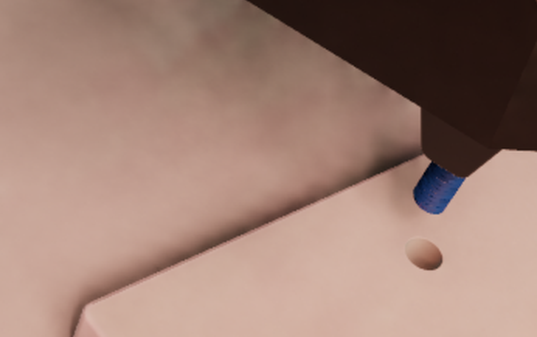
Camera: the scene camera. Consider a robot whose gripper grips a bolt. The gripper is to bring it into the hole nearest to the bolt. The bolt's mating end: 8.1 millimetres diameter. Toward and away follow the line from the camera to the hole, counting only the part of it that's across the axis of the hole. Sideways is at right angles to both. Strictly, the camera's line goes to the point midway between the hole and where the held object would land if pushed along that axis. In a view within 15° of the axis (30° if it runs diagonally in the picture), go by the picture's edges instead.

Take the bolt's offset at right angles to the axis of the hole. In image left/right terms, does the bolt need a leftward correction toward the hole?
No
